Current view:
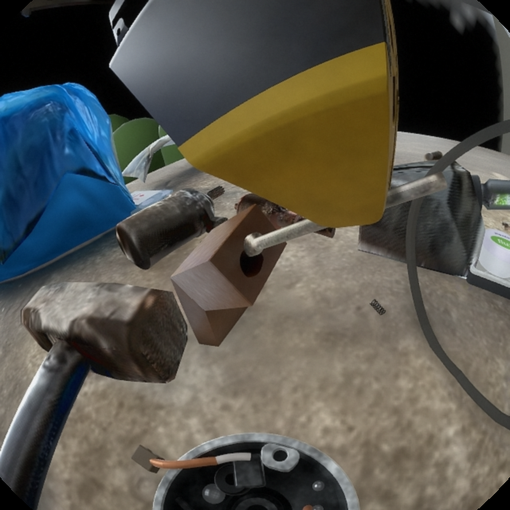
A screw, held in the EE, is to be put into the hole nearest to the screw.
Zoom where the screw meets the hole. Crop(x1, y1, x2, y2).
crop(220, 200, 350, 330)
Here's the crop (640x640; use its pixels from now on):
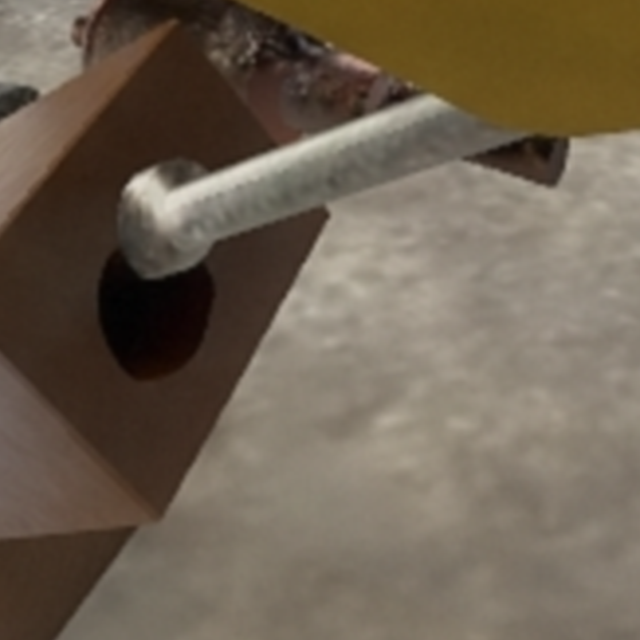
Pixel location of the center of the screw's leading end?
[155, 221]
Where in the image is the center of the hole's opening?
[155, 302]
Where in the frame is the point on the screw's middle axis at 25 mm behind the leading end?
[435, 122]
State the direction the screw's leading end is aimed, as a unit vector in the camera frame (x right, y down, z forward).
[-0.66, 0.20, 0.72]
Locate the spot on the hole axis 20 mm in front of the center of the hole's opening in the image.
[360, 233]
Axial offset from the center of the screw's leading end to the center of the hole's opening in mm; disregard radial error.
3 mm
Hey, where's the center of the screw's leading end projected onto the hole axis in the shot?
[184, 293]
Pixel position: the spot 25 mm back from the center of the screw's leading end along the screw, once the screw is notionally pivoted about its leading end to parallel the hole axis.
[432, 108]
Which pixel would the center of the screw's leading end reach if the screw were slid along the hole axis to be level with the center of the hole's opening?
[127, 232]
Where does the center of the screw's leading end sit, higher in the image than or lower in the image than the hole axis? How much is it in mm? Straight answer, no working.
Higher, 6 mm
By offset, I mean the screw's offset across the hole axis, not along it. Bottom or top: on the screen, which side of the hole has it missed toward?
top
